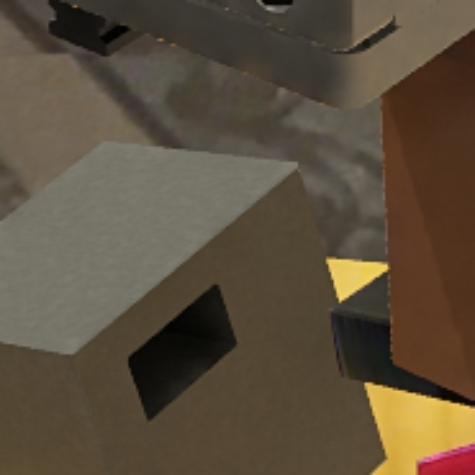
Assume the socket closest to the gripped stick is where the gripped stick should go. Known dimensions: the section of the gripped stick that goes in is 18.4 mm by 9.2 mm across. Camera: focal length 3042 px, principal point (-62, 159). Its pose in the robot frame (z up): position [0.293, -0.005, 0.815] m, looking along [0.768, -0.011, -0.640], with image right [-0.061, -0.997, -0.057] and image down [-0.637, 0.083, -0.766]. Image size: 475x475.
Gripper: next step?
Tilt the gripped stick's rear end 3° toward the top of the picture, pivoting on its leading end. Roll it 7° counterclockwise, as seen from its rear end. Shift the gripped stick 9 mm toward the bottom of the picture. Then slide it straight in.

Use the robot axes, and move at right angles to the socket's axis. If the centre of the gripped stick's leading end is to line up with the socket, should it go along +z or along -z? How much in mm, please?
-z, 7 mm

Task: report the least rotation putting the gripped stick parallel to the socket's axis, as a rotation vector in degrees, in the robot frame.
[-2, 3, 1]

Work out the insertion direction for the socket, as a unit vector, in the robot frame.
[0.65, 0.67, -0.36]

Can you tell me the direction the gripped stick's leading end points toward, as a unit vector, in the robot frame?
[0.67, 0.67, -0.30]
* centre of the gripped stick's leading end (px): (376, 310)
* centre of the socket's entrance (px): (183, 351)
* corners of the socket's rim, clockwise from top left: (126, 358), (217, 281), (237, 344), (148, 423)
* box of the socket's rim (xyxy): [126, 281, 237, 423]
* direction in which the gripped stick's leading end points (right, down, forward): [-0.69, -0.14, 0.71]

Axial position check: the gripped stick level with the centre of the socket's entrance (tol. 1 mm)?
no
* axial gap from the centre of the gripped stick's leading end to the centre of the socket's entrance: 30 mm
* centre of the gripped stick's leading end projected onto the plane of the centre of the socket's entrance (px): (193, 282)
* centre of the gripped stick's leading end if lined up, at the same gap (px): (365, 383)
